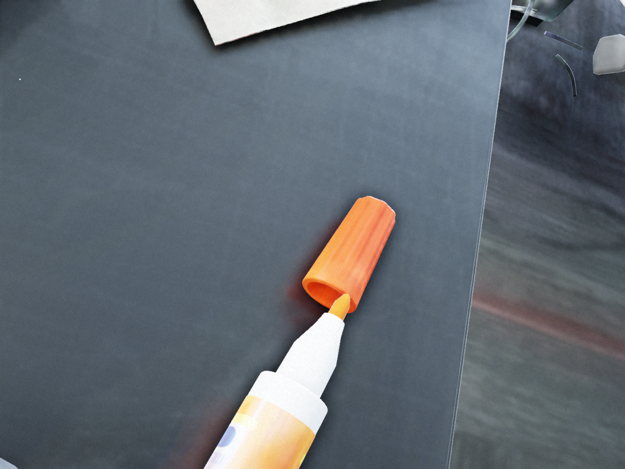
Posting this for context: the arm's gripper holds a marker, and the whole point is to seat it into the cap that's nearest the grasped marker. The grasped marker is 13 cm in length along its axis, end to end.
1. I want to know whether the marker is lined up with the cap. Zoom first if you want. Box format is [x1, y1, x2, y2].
[270, 220, 440, 390]
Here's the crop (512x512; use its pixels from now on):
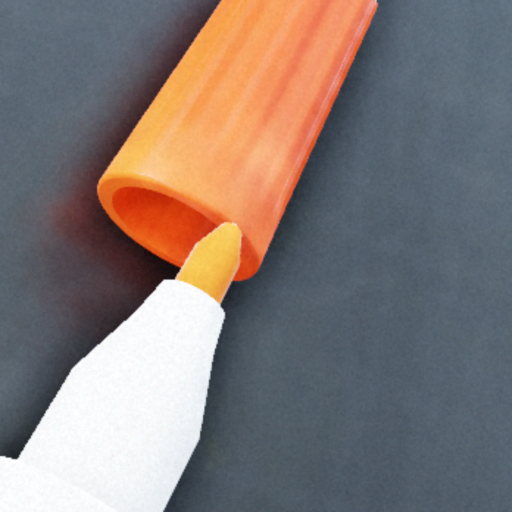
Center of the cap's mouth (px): [175, 230]
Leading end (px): [235, 223]
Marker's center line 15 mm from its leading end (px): [141, 392]
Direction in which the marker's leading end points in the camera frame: [0.47, -0.76, 0.45]
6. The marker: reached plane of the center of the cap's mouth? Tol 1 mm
Yes
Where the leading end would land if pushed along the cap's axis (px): [235, 222]
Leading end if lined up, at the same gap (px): [174, 231]
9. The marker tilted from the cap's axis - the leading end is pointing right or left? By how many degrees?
0 degrees
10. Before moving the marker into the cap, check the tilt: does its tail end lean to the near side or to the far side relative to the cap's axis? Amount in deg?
1 degree to the near side
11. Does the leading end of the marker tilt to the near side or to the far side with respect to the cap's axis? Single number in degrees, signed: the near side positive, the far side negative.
-1
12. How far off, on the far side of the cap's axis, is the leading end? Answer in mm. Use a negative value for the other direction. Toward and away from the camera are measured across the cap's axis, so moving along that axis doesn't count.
-7.4
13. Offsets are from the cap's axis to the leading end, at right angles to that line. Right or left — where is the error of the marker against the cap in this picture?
Right
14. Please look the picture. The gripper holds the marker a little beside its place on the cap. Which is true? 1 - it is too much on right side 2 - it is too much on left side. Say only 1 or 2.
1
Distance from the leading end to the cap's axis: 8.3 mm
